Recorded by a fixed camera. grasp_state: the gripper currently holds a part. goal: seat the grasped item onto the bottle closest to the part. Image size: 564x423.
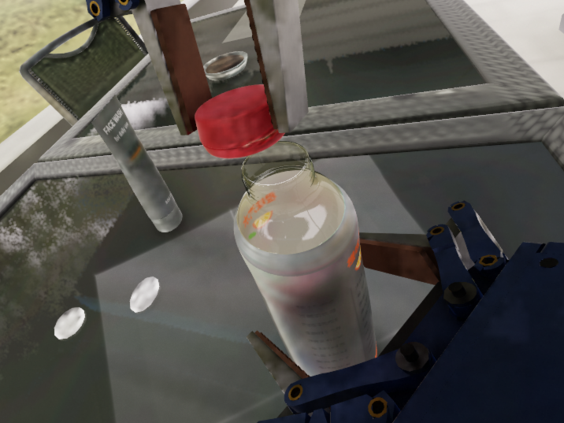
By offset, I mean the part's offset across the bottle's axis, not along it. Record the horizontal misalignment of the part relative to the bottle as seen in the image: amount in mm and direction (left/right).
8 mm left

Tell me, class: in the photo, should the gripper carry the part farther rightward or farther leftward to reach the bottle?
It should carry it farther rightward.

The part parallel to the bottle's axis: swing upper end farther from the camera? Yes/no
No

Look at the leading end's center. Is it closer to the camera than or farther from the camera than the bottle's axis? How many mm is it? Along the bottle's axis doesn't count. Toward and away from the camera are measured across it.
10 mm farther

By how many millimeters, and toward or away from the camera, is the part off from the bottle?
10 mm away from the camera.

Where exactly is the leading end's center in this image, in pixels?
x=246, y=137

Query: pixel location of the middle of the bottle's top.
x=274, y=162

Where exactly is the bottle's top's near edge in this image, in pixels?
x=282, y=184

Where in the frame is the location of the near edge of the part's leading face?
x=251, y=156

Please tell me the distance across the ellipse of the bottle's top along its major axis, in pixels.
70

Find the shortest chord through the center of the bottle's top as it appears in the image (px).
43

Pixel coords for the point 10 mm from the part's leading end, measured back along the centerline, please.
x=240, y=117

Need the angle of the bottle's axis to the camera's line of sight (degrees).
51

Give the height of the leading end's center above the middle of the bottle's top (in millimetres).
10

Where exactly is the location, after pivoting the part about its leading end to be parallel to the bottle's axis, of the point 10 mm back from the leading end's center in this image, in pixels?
x=239, y=118

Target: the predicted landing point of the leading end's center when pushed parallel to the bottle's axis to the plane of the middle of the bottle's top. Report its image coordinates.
x=252, y=154
